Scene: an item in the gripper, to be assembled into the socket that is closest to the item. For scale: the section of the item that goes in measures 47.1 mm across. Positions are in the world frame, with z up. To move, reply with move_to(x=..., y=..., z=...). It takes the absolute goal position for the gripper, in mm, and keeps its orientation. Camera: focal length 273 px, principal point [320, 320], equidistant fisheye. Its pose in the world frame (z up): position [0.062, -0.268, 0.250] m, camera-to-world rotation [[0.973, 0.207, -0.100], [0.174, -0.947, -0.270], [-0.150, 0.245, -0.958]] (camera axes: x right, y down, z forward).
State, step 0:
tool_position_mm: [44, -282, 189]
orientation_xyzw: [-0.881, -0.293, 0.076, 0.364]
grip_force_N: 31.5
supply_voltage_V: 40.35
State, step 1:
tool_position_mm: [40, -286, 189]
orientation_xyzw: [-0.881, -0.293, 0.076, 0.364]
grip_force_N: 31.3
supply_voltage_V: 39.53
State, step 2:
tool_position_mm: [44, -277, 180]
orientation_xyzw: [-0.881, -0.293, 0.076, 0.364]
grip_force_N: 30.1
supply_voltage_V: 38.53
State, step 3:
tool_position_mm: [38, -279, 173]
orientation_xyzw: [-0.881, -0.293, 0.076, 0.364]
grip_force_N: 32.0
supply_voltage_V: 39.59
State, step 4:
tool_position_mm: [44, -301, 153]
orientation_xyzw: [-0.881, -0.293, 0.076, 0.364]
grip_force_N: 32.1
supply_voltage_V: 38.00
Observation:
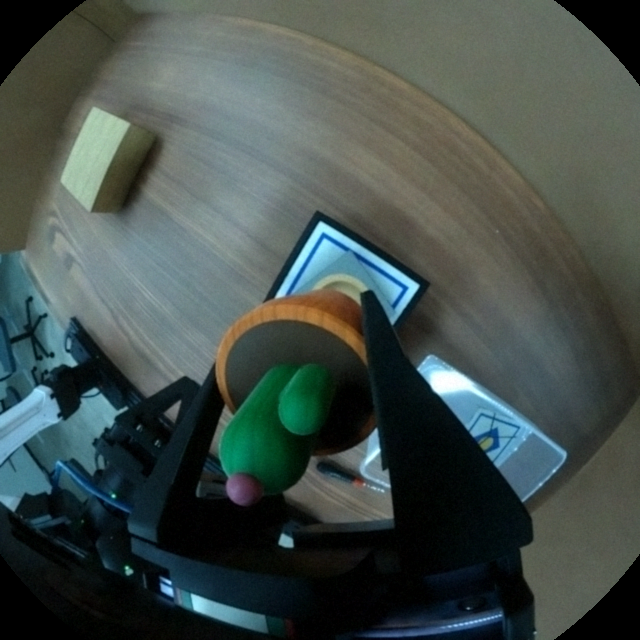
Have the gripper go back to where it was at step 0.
move_to(x=44, y=-282, z=189)
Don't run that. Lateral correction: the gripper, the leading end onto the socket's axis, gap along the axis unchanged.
move_to(x=43, y=-315, z=153)
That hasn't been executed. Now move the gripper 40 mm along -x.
move_to(x=4, y=-301, z=153)
